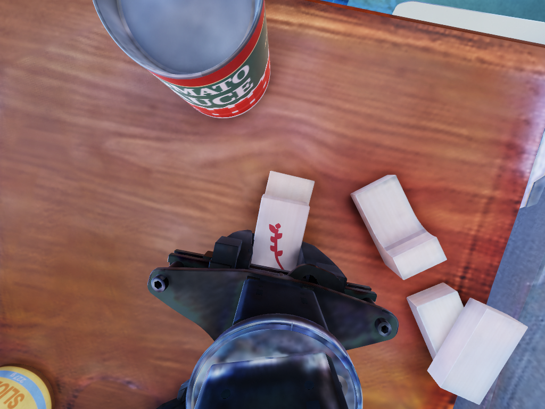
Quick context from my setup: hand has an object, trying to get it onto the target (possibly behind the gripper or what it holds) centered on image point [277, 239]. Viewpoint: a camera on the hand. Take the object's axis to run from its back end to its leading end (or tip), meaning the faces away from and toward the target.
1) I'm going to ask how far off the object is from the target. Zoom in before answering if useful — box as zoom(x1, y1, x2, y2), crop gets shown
zoom(200, 160, 420, 380)
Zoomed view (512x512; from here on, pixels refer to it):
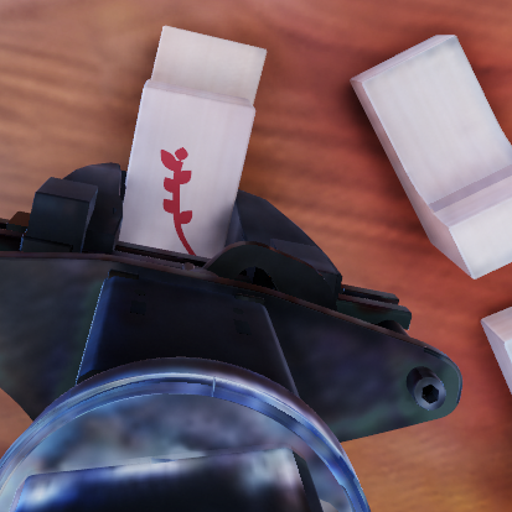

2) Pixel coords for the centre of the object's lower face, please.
[177, 190]

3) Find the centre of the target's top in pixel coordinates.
[179, 186]

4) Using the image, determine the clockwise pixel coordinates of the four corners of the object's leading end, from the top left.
[146, 78], [249, 98], [205, 294], [108, 275]

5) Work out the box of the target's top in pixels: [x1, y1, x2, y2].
[95, 23, 269, 338]

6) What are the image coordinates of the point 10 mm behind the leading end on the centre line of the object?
[177, 202]

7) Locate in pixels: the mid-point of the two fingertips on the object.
[171, 223]

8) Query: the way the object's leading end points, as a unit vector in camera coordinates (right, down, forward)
[0.02, -0.18, 0.98]

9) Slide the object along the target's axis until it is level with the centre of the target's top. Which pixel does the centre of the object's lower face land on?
[177, 186]

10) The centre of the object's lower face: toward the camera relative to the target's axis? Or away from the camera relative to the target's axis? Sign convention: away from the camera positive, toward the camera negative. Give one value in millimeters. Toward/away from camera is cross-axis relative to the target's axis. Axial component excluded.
0.2

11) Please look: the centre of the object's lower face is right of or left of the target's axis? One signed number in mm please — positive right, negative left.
-0.5

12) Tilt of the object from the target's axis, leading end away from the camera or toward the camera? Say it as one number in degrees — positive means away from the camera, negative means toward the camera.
-3

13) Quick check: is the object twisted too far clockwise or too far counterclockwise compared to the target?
counterclockwise
